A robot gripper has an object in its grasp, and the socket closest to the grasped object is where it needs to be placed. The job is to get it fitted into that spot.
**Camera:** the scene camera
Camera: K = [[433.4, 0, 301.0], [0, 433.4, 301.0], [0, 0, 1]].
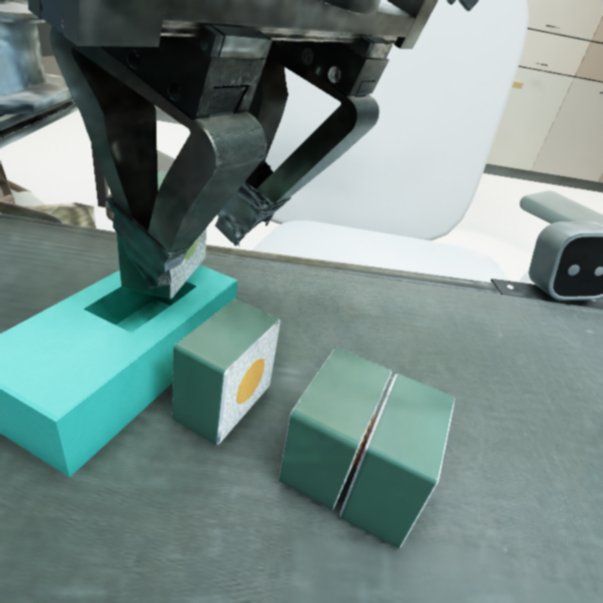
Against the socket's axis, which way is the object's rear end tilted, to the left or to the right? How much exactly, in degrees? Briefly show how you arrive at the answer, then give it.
Leading end at (166, 272)
10 mm back along its center line: (166, 251)
If it were straight, that would be at (166, 251)
The difference has a component of 0.2 px to the right
At about 2.54 px/mm, that's 0.2 / 2.54 = 0.1 mm
Its rear end leans asin(0.1 / 10) = 1° that way, so its leading end points to the left
Answer: 1 degree right
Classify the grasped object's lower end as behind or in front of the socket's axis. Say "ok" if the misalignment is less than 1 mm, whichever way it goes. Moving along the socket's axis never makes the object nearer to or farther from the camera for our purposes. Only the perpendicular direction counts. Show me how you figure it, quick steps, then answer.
Leading end at (166, 272), socket at (144, 296)
Gap along the axis ≈ 5.0 mm
Pushed straight in, it lands at (166, 281)
Its miss has a component of 14.5 px away from the viewer
Scale that way ≈ 1.34 px/mm
Offset = 14.5 / 1.34 = 10.8 mm
Answer: Behind
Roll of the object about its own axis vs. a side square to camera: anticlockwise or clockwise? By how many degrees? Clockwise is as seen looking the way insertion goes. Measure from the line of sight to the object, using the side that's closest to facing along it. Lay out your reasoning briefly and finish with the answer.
Across its leading end, its midline runs from (143, 266) to (189, 277)
Square to the camera, that would run from (140, 271) to (191, 272)
So it's rolled about 25° clockwise
Answer: 25 degrees clockwise
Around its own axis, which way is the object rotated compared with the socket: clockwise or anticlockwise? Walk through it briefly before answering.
Across its leading end, its midline runs from (143, 266) to (189, 277)
Matched to the socket, that would run from (147, 263) to (186, 280)
So it's rolled about 15° anticlockwise
Answer: Anticlockwise
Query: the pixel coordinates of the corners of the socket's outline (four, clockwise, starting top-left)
(82, 308), (153, 267), (197, 286), (131, 333)
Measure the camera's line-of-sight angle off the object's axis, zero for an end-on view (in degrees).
58
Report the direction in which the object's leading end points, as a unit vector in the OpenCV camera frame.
[-0.17, 0.81, 0.56]
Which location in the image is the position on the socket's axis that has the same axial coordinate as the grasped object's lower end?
(143, 286)
